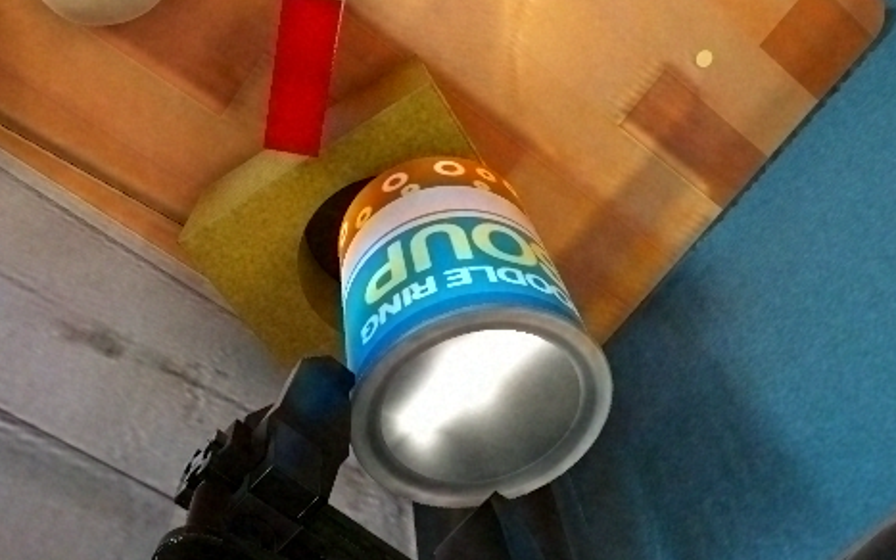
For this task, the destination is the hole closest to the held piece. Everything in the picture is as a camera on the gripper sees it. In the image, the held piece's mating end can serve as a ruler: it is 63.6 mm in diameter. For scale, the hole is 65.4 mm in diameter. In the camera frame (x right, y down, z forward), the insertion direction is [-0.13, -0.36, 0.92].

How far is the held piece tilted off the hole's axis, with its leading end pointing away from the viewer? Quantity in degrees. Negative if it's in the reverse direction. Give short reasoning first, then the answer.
Leading end at [434, 242]
50 mm back along its center line: [461, 336]
If it were straight, that would be at [454, 314]
The difference has a component of 24.4 px away from the viewer
At about 3.15 px/mm, that's 24.4 / 3.15 = 7.7 mm
Its tail end leans asin(7.7 / 50) = 9° that way, so its leading end points toward the viewer
Answer: -9

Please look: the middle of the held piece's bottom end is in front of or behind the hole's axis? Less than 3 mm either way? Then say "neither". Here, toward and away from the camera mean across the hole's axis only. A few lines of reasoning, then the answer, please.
Leading end at [434, 242], hole at [393, 263]
Gap along the axis ≈ 7.9 mm
Pushed straight in, it lands at [432, 233]
Its miss has a component of 22.0 px toward the viewer
Scale that way ≈ 2.64 px/mm
Offset = 22.0 / 2.64 = 8.3 mm
Answer: in front

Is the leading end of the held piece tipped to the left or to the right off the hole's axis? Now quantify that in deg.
1° left

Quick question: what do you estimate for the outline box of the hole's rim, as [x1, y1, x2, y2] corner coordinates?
[298, 174, 485, 344]

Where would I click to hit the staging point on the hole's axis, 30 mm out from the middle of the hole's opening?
[398, 304]

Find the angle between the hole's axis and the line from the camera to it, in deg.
25

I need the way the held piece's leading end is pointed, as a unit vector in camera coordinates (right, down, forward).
[-0.16, -0.49, 0.85]

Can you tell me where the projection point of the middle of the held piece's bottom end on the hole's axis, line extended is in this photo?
[394, 273]
